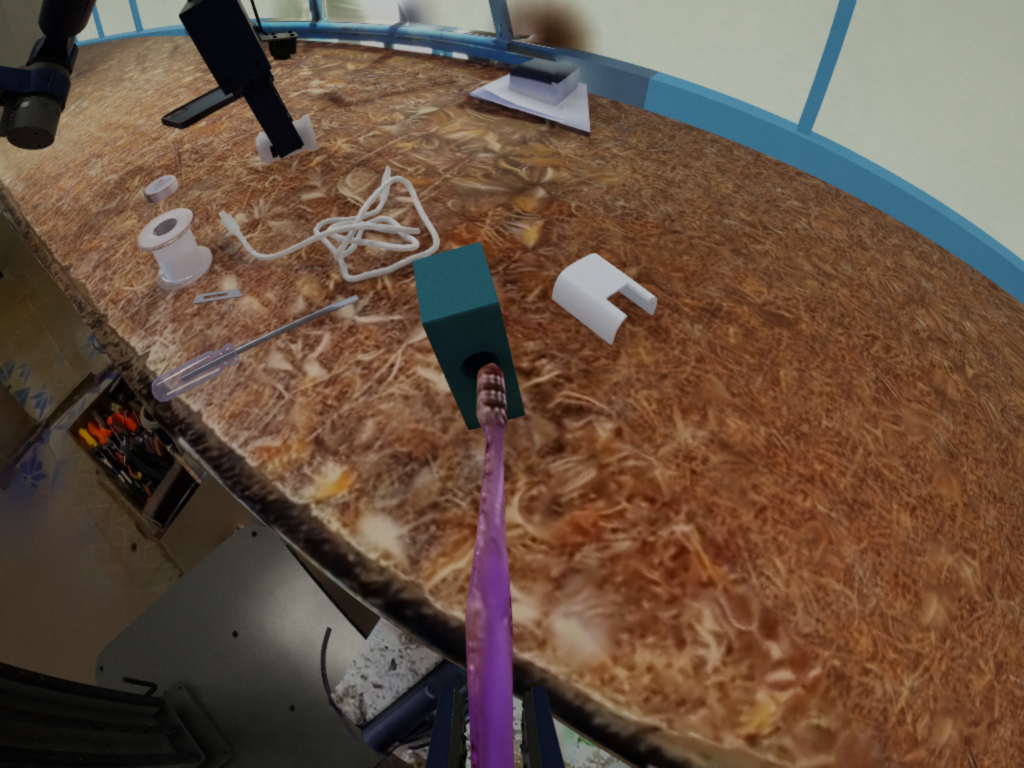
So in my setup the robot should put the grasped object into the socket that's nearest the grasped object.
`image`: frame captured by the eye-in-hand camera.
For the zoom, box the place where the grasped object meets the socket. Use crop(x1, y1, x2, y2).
crop(420, 290, 600, 470)
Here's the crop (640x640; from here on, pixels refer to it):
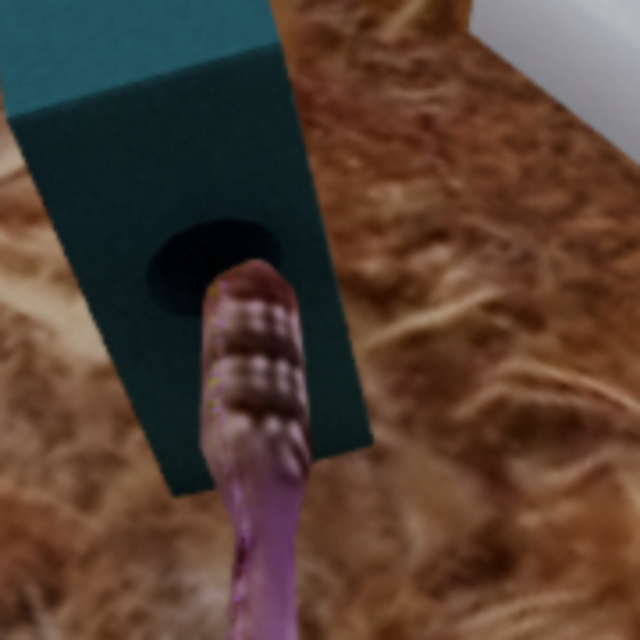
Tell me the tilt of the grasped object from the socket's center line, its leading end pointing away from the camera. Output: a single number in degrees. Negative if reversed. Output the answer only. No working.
6.9
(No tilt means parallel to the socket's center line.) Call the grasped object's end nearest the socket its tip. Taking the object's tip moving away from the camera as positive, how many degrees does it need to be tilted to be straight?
-6.9°
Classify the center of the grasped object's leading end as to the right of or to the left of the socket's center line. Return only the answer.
Right
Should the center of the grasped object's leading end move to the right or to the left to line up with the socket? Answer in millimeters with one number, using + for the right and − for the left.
-4.5
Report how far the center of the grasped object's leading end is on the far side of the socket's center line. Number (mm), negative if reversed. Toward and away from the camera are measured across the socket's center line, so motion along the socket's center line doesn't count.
-1.7
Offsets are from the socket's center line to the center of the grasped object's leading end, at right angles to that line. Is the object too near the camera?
Yes
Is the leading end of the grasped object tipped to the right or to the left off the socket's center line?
Right
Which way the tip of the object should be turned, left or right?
It should be turned to the left.
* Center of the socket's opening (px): (211, 270)
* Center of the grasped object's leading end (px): (251, 279)
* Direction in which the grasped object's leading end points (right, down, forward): [-0.03, -0.76, 0.65]
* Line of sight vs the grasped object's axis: 47.3°
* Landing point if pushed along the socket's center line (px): (244, 253)
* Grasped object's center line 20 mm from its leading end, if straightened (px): (286, 412)
